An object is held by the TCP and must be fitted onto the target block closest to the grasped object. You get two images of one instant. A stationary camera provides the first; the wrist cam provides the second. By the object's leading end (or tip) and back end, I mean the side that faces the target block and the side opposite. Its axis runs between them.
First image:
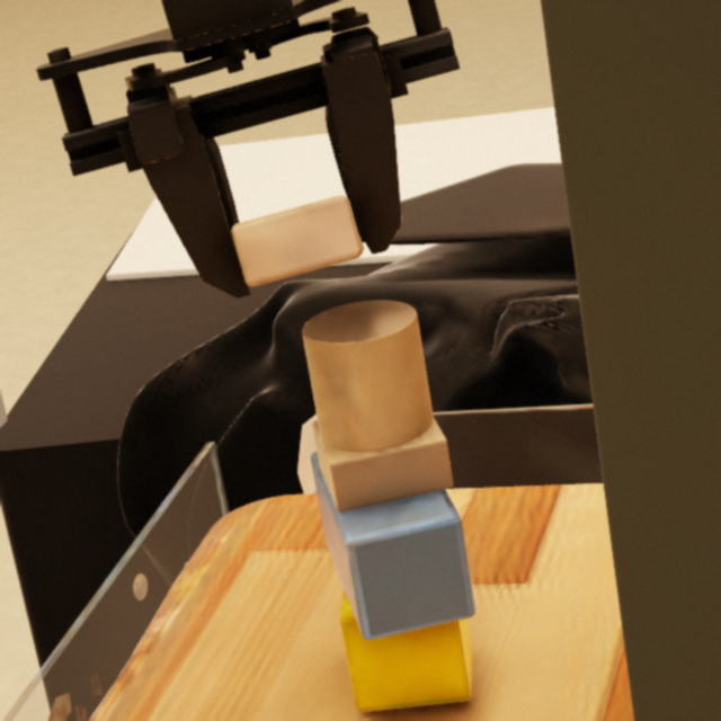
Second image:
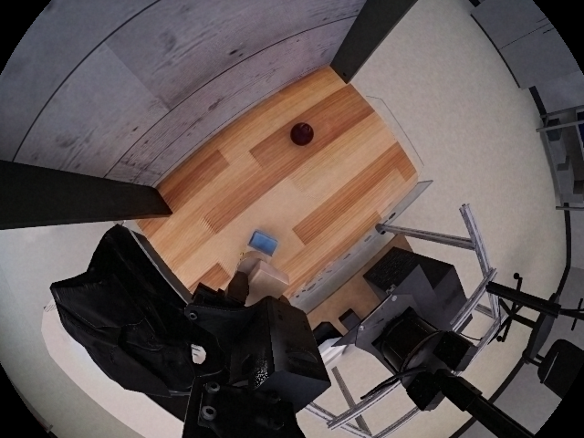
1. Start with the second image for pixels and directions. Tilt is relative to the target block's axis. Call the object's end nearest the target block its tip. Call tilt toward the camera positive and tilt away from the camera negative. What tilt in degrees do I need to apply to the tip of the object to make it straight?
-18°

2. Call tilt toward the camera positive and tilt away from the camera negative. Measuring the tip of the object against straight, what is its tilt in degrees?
+18°

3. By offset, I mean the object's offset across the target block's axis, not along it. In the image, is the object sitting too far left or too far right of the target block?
Right

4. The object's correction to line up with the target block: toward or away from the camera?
Toward

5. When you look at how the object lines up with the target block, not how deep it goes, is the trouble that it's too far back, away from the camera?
Yes

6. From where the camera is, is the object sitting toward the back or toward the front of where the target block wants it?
back

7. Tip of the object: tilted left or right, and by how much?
Right by 3°

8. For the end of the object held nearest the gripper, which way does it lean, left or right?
left

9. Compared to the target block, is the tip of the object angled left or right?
Right.
